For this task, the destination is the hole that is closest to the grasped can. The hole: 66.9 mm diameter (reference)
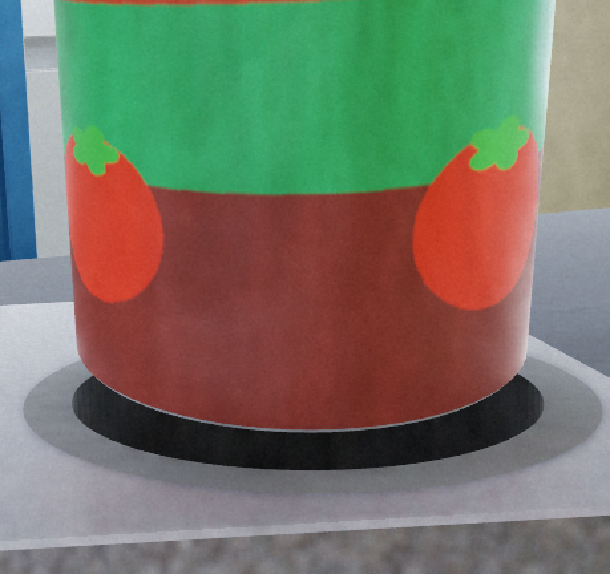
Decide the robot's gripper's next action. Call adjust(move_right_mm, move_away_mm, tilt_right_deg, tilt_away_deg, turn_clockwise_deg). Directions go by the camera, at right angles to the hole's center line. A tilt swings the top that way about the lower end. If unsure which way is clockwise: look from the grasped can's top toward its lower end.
adjust(0.6, 0.1, -1, 9, 0)
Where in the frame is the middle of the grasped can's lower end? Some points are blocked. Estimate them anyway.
x=293, y=334
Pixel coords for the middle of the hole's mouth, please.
x=298, y=390
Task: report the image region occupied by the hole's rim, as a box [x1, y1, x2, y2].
[71, 337, 543, 470]
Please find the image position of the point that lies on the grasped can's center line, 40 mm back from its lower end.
x=294, y=56
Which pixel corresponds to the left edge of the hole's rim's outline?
x=76, y=390
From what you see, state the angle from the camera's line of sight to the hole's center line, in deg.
74°
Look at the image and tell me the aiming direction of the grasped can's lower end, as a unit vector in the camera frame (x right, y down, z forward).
[0.05, 0.94, 0.33]
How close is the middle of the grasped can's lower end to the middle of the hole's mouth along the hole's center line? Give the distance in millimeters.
8.4 mm
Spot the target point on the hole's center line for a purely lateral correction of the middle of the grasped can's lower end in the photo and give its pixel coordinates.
x=297, y=334
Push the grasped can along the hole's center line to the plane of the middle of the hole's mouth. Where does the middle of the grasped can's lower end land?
x=294, y=390
